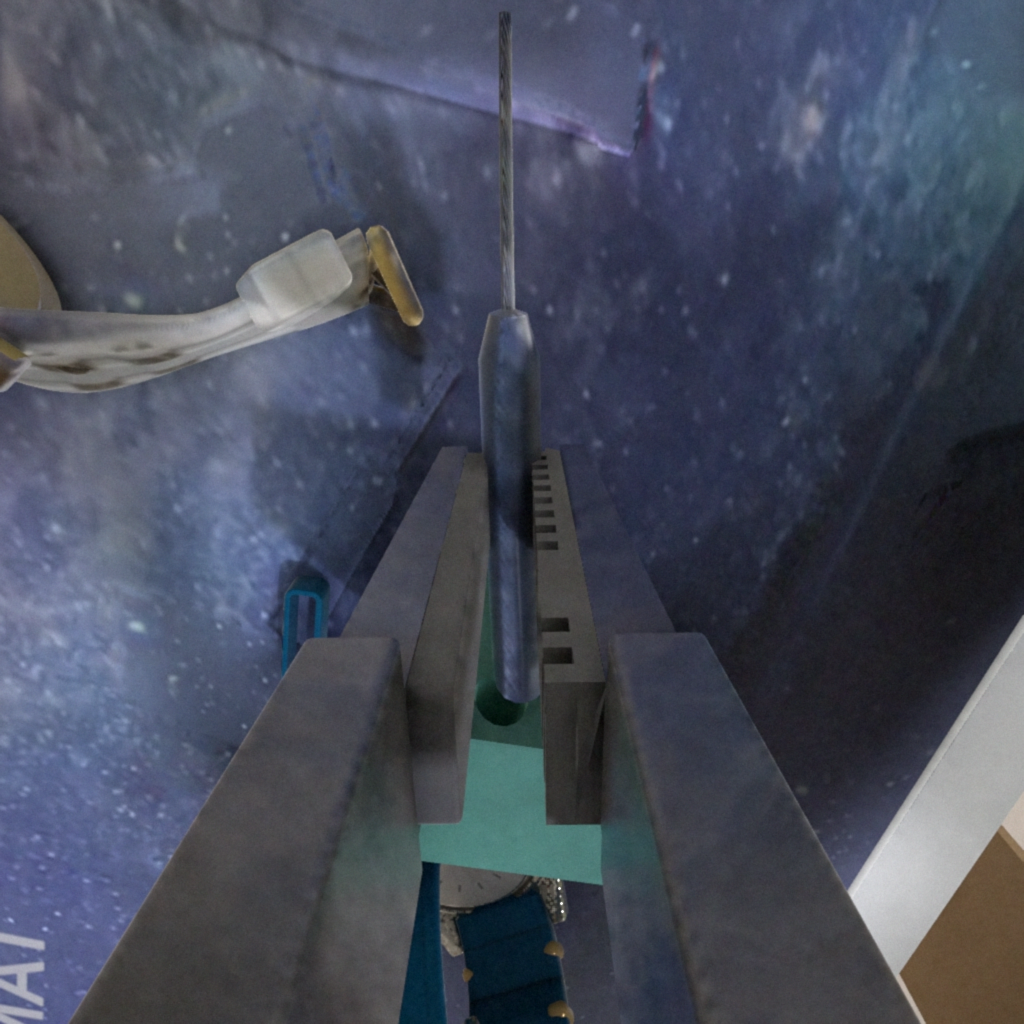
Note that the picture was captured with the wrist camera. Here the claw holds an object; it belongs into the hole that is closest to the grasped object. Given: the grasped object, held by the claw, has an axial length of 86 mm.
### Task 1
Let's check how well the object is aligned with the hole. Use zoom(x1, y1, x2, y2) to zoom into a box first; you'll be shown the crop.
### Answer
zoom(330, 514, 840, 1024)
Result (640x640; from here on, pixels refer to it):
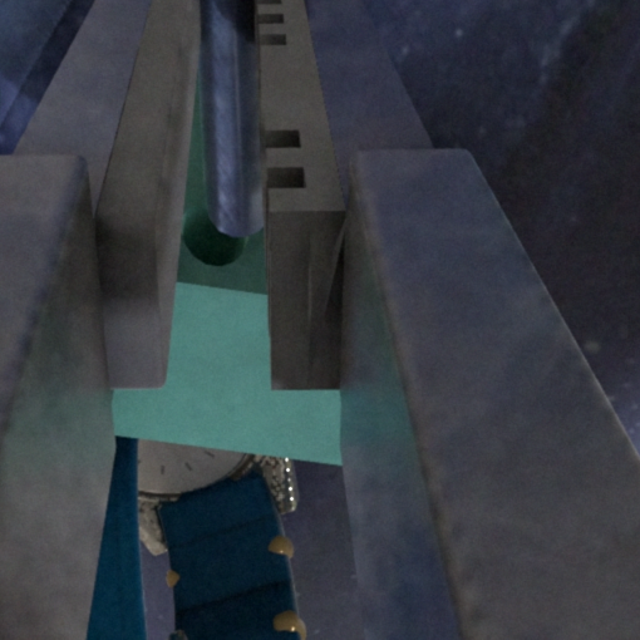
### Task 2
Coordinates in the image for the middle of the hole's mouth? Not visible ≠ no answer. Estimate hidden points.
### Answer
(214, 233)
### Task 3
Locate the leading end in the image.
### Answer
(239, 209)
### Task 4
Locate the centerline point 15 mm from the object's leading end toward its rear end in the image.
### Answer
(236, 101)
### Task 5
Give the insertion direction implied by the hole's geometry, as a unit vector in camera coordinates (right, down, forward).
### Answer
[-0.17, 0.92, 0.36]
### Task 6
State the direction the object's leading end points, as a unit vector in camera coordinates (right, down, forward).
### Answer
[0.03, 0.93, 0.37]
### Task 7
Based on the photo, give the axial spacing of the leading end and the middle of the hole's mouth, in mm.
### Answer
7.8
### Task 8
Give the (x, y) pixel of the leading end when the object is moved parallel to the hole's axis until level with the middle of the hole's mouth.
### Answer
(228, 260)
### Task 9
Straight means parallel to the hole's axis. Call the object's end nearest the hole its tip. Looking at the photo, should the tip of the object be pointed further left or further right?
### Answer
It should be pointed further left.
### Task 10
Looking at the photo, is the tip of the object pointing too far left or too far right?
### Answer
It's pointing too far right.
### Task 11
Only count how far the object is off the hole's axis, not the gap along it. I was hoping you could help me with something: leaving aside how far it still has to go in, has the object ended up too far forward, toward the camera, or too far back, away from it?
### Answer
forward
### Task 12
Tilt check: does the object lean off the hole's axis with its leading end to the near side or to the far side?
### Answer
Far side
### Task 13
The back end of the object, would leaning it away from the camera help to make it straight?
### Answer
Yes
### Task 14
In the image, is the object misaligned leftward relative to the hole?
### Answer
No
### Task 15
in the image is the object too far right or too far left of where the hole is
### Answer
too far right
